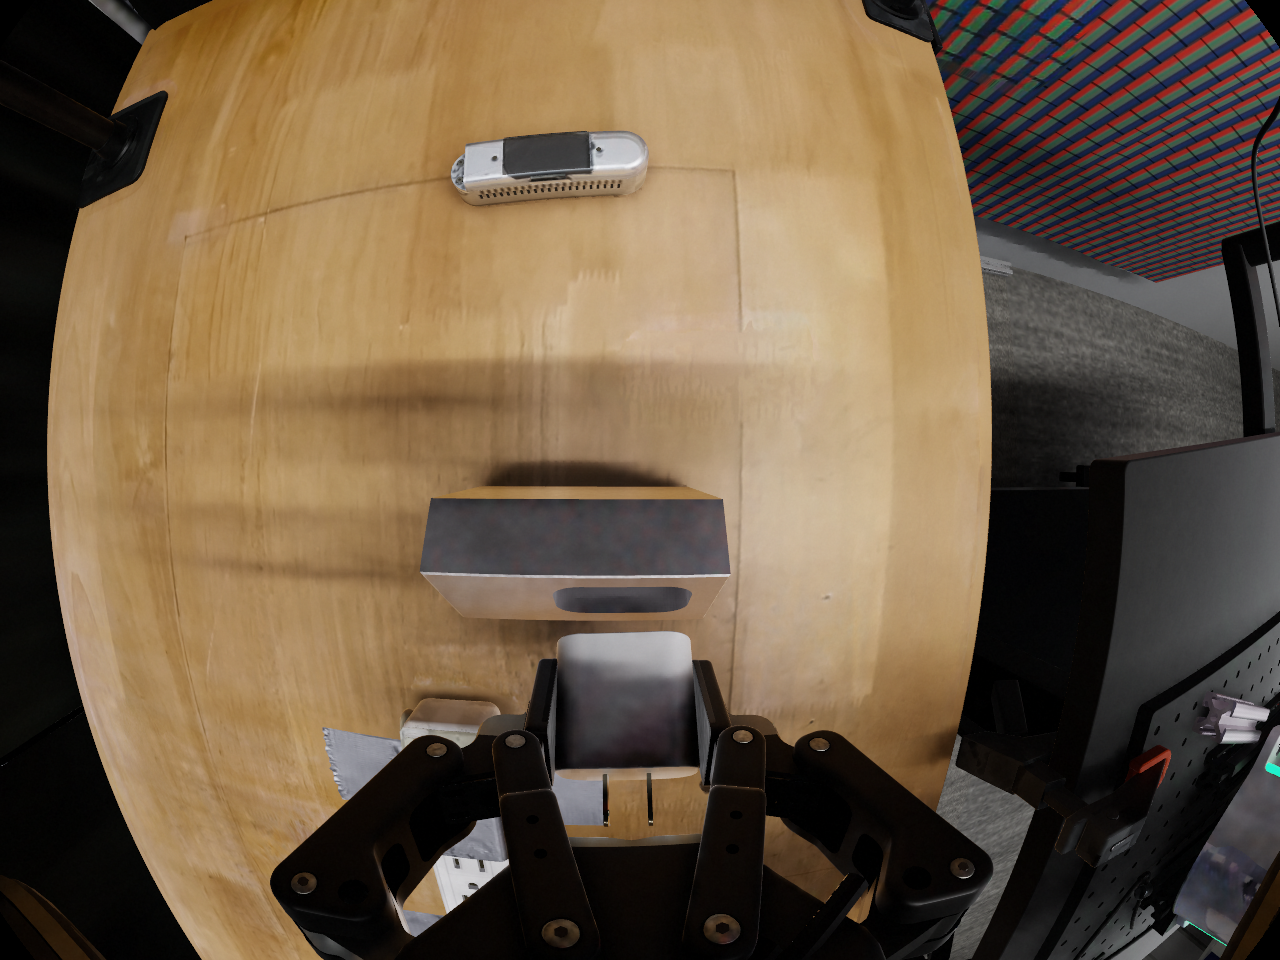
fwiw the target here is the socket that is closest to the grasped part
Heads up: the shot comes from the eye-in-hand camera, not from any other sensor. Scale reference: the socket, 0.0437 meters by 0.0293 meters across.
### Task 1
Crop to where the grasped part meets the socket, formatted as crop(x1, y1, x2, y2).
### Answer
crop(480, 580, 810, 910)
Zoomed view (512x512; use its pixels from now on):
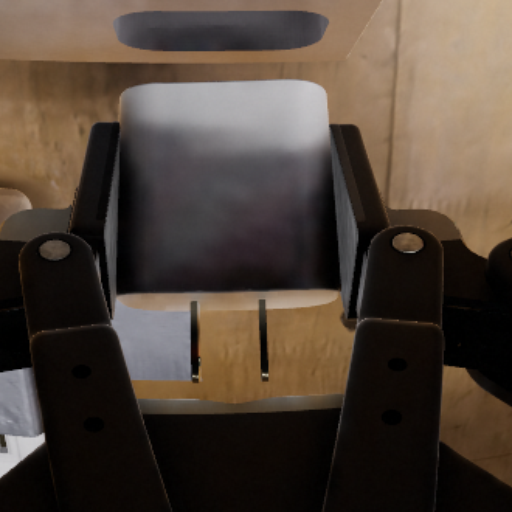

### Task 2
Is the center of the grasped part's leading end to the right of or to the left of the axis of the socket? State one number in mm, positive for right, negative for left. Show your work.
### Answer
Leading end at (223, 105), socket at (220, 32)
Gap along the axis ≈ 14.2 mm
Pushed straight in, it lands at (222, 41)
Its miss has a component of 1.9 px right
Scale that way ≈ 4.74 px/mm
Offset = 1.9 / 4.74 = 0.4 mm
Answer: +0.4

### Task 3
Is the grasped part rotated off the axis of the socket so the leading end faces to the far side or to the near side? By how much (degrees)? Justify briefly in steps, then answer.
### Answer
If it were straight, the grasped part would be seen about 79° from end-on
It's seen about 69° from end-on
Its rear end leans 79 - 69 = 10° to the near side, so its leading end points to the far side
Answer: far side, 10 degrees

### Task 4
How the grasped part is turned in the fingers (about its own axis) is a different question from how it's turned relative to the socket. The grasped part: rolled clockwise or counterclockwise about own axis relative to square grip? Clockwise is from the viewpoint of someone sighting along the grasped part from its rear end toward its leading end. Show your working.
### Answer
Across its leading end, its midline runs from (123, 107) to (324, 101)
Square in the fingers, that would run from (122, 104) to (323, 103)
So it's rolled about 4° counterclockwise
Answer: counterclockwise

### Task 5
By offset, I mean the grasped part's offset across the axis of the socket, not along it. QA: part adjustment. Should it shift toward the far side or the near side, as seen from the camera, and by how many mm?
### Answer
Near side, 6.5 mm

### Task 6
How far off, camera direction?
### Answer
6.5 mm too far from the camera.

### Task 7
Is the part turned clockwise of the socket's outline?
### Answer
No.

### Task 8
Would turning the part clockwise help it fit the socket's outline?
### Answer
Yes.

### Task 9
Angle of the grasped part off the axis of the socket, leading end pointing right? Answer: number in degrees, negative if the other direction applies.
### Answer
0

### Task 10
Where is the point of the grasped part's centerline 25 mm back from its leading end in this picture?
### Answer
(226, 220)

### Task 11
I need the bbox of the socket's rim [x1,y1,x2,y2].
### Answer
[113, 10, 328, 51]

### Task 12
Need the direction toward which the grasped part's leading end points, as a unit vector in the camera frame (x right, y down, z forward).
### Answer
[-0.03, -0.77, 0.63]

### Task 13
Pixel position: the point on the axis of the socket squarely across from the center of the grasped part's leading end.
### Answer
(221, 99)

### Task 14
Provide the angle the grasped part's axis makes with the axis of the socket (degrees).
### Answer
10 degrees
